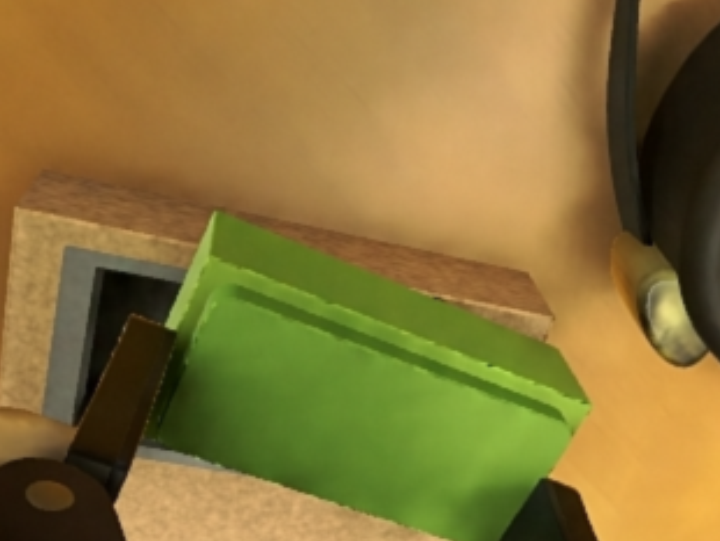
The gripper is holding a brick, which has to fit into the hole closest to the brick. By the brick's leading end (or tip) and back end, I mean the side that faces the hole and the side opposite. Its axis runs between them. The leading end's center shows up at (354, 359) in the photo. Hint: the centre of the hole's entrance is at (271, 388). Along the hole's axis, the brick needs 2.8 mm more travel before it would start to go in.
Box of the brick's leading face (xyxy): [145, 208, 558, 485]
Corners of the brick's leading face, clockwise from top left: (213, 208), (558, 348), (472, 485), (145, 370)
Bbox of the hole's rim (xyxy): [70, 265, 475, 491]
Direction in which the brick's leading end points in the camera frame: [-0.08, -0.46, 0.89]
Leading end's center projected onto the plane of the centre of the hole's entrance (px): (353, 351)
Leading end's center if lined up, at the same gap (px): (271, 396)

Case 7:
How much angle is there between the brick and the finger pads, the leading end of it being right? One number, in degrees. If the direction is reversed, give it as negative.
-2

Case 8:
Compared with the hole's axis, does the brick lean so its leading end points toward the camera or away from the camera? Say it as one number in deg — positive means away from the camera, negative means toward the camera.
+1

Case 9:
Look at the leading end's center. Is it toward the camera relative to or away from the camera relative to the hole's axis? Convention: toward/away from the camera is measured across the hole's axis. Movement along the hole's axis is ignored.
Toward

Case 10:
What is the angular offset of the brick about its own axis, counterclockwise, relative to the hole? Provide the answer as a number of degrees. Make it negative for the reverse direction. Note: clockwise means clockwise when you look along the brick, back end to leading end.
-11

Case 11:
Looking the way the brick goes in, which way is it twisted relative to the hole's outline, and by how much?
Clockwise, 11°
